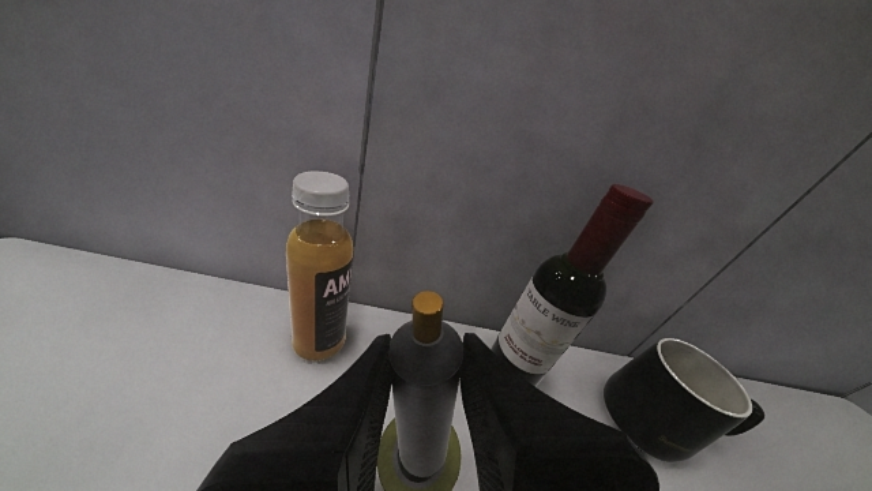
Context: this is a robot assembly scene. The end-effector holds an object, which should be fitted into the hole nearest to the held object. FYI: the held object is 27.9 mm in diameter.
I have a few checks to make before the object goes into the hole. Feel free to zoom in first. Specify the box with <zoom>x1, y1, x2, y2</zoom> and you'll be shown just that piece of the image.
<zoom>330, 311, 510, 491</zoom>
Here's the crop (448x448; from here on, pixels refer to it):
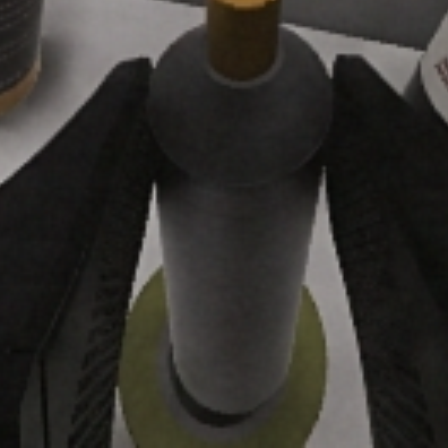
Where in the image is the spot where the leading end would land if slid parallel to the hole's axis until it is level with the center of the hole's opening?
[231, 353]
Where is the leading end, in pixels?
[232, 340]
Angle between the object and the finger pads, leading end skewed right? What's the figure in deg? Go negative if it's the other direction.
0
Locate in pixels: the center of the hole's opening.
[223, 355]
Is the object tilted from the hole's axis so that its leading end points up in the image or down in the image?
Down
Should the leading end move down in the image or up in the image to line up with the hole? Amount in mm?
0 mm
